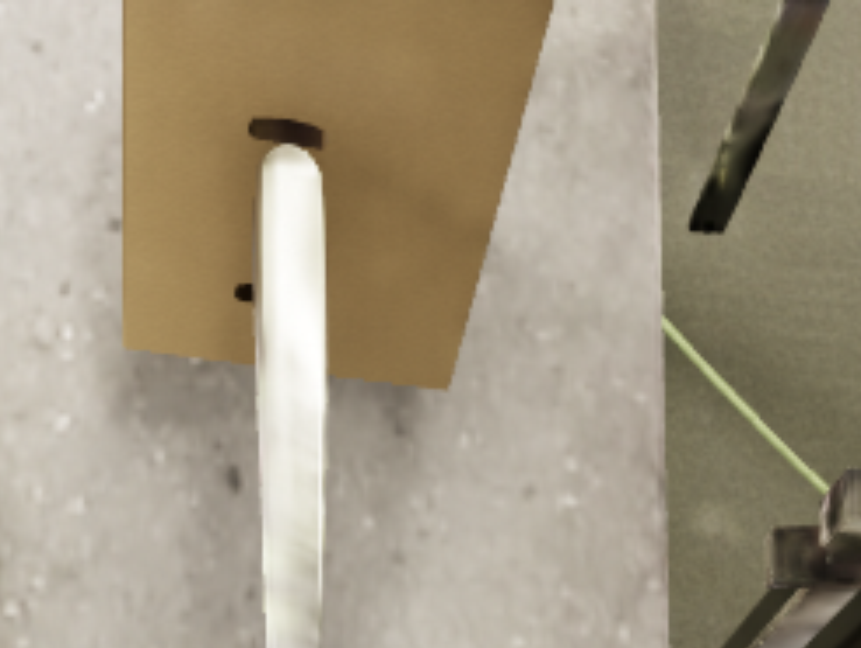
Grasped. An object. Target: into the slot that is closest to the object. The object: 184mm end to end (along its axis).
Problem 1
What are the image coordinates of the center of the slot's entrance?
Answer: [288, 132]
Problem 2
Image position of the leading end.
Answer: [289, 150]
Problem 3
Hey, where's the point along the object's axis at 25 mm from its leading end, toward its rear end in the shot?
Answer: [290, 257]
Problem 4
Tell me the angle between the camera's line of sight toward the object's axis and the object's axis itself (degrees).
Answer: 37 deg
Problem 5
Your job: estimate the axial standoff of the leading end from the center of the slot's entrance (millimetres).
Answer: 6.5 mm
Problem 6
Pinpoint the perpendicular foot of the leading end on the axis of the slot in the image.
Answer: [288, 158]
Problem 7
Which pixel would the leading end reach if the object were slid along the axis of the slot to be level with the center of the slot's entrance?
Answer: [290, 123]
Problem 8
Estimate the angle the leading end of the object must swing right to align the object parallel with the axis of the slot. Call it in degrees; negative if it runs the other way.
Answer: 1
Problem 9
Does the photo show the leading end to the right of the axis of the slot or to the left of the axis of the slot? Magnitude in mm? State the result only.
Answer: Right, 0.2 mm
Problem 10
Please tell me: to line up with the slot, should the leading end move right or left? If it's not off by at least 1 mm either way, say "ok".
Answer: ok
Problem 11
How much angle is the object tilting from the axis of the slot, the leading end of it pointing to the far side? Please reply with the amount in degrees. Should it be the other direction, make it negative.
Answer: 1
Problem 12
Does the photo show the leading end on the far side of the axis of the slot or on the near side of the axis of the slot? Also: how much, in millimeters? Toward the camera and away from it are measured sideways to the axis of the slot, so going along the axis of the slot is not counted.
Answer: Near side, 1.5 mm
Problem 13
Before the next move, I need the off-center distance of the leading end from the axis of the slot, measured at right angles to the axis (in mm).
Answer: 1.6 mm
